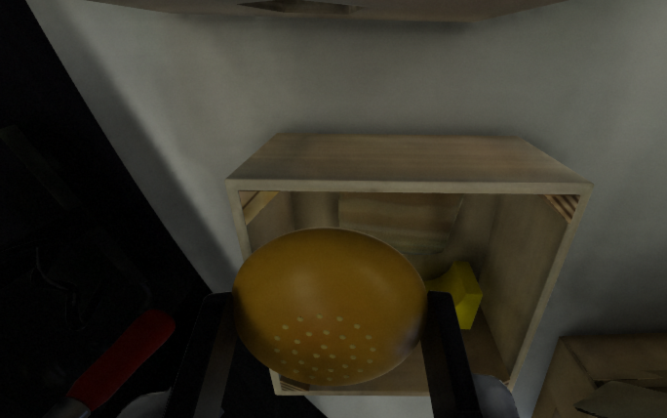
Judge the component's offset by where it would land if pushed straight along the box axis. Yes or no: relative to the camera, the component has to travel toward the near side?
No
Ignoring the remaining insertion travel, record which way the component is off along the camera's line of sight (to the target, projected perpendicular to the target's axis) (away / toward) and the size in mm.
Toward, 20.2 mm
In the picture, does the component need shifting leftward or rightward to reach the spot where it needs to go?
It needs shifting rightward.
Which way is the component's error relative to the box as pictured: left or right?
Left
